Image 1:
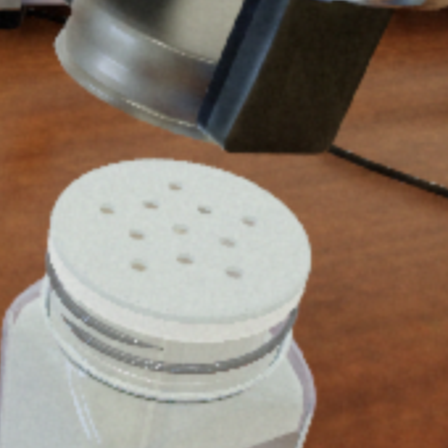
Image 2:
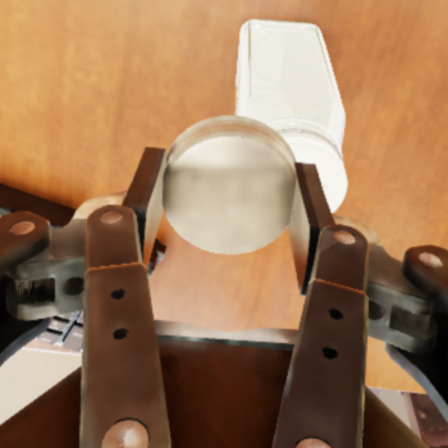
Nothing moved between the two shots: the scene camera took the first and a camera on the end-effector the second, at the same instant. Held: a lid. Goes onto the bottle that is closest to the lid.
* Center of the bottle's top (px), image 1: (181, 228)
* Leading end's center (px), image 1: (182, 84)
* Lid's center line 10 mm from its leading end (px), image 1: (202, 28)
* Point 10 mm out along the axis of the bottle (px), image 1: (192, 174)
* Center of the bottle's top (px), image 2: (292, 188)
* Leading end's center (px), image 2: (230, 177)
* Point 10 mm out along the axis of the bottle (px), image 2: (294, 209)
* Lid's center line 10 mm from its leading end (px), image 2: (230, 193)
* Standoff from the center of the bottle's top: 10.7 mm
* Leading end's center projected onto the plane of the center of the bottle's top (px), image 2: (231, 156)
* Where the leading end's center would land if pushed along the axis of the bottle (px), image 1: (172, 138)

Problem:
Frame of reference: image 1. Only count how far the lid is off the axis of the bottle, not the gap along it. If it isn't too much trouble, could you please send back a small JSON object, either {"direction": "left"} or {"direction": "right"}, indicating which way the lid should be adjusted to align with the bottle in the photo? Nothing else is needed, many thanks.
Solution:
{"direction": "right"}

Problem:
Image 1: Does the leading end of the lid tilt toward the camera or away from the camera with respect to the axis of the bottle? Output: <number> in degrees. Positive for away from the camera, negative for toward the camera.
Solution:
-8

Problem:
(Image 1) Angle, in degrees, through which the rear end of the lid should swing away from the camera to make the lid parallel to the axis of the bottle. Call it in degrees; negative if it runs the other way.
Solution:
-8

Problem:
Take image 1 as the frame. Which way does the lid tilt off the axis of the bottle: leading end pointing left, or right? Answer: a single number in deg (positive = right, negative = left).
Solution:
-9

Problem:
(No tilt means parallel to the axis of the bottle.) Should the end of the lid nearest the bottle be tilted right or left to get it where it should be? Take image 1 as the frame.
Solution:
right

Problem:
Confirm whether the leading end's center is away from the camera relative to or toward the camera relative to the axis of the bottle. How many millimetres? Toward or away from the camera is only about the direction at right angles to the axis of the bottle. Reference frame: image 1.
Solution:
Away, 26.0 mm

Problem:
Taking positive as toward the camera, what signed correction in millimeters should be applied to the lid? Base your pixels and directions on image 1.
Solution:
+26.0 mm
